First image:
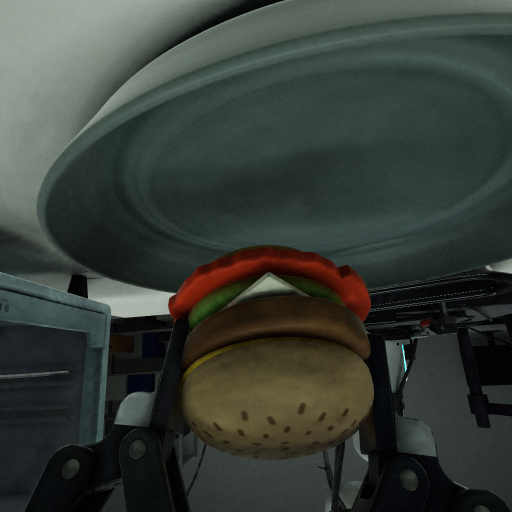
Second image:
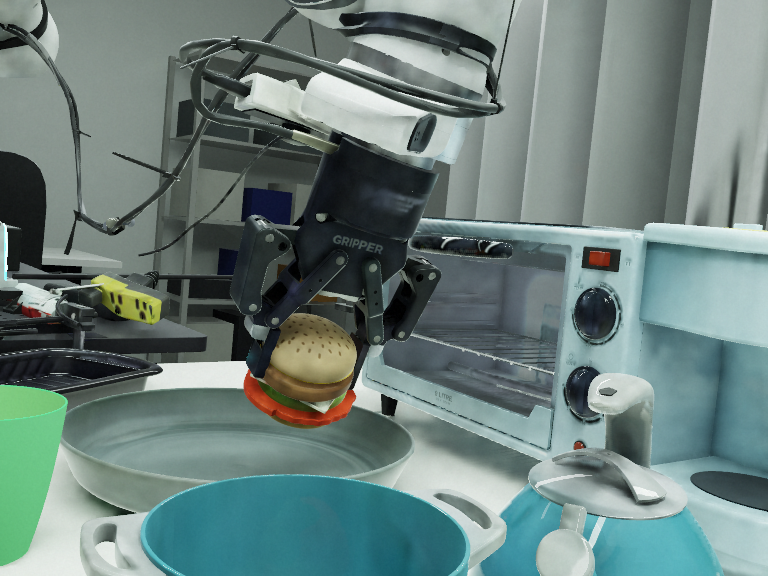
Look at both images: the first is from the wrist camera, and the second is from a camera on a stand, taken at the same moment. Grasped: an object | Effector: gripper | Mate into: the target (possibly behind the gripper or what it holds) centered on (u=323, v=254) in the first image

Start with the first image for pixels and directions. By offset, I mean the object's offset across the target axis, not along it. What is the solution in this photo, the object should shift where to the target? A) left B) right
B

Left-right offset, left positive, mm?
30.3 mm

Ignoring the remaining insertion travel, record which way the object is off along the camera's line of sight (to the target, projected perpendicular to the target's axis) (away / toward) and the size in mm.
Toward, 21.1 mm

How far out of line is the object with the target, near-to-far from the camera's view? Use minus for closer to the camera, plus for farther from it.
-21.1 mm

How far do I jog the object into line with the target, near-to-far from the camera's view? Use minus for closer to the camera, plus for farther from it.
+21.1 mm

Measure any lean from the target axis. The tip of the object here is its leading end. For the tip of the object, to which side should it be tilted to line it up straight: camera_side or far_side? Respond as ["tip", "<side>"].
["tip", "camera_side"]

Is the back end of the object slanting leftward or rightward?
It slants rightward.
